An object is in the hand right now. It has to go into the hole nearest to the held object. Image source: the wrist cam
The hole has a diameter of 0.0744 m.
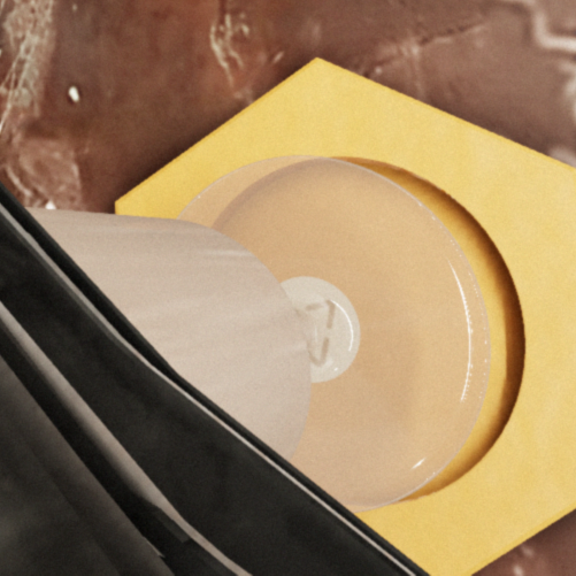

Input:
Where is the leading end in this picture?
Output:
(310, 328)

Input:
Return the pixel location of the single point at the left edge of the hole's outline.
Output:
(185, 327)

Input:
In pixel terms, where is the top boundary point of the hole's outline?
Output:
(330, 156)

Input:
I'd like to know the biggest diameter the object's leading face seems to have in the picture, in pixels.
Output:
368 px

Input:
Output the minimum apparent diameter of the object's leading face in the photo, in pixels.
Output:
331 px

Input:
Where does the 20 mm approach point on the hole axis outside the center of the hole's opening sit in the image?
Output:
(330, 320)

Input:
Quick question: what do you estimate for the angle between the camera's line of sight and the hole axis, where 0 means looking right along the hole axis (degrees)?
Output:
10°

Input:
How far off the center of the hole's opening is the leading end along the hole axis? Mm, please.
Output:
Hard to tell from nearly end-on: about 0 to 34 mm. A side view would help.

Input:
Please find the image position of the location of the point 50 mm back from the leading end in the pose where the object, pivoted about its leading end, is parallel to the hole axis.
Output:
(255, 318)

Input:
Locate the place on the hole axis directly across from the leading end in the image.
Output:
(322, 319)

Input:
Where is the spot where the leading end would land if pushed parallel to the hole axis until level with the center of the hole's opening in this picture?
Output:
(335, 332)

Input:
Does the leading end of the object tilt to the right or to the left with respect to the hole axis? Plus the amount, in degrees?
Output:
right, 1°

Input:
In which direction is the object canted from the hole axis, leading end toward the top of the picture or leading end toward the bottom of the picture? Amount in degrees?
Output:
up, 5°

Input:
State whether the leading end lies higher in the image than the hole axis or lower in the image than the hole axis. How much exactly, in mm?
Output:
lower, 1.8 mm

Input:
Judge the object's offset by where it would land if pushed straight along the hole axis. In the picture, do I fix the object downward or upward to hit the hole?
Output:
Fix it upward in the picture.
